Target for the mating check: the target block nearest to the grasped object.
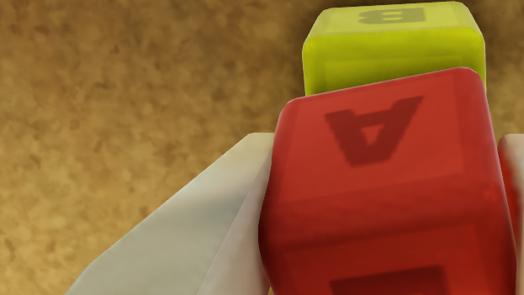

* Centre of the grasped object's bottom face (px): (398, 157)
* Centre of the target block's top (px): (396, 123)
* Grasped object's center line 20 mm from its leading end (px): (397, 235)
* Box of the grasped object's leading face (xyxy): [282, 59, 506, 240]
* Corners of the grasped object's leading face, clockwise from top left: (282, 96), (474, 59), (506, 213), (332, 240)
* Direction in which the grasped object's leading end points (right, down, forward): [0.06, -0.47, 0.88]
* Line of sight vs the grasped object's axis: 36 deg
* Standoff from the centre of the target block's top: 8.8 mm
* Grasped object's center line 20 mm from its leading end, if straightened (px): (399, 207)
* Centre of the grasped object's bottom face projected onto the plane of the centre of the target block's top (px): (398, 139)
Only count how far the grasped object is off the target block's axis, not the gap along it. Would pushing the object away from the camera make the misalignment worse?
Yes
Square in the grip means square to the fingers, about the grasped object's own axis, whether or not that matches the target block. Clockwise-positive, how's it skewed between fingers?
-13°
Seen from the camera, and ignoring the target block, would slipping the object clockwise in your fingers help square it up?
Yes
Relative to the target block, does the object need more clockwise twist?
Yes.
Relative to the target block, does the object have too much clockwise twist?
No.
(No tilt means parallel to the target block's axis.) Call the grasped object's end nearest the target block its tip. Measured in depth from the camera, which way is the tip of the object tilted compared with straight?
Toward the camera
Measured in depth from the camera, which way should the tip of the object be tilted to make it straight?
Away from the camera
